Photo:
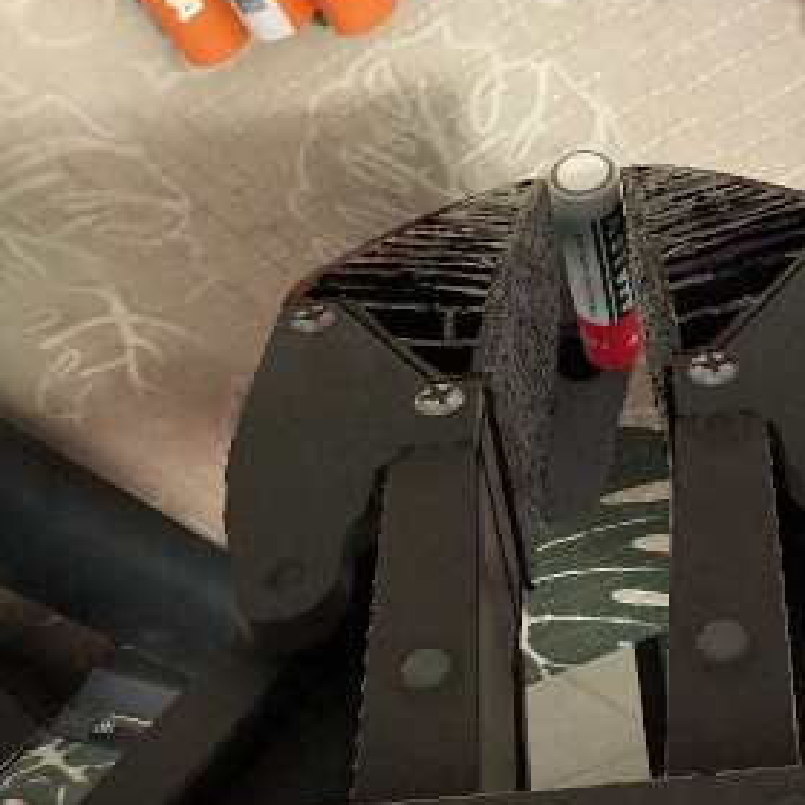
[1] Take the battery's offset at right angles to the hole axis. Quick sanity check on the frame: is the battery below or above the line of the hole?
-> Below
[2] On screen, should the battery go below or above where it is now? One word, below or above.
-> above
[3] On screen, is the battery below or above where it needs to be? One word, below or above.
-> below
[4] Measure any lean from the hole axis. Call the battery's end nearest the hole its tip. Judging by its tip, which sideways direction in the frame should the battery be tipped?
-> Left
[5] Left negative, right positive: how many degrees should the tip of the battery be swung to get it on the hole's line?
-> -10°
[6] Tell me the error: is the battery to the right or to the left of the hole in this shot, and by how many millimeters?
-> To the right, 5.2 millimeters
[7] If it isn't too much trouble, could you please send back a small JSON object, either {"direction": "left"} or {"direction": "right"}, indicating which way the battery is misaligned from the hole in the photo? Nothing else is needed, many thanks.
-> {"direction": "right"}
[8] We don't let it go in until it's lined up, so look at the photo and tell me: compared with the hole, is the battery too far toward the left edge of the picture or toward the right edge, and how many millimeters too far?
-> Toward the right edge, 5.2 mm
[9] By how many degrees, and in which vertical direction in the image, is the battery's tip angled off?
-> 28° down
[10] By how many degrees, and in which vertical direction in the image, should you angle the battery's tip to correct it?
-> 28° up
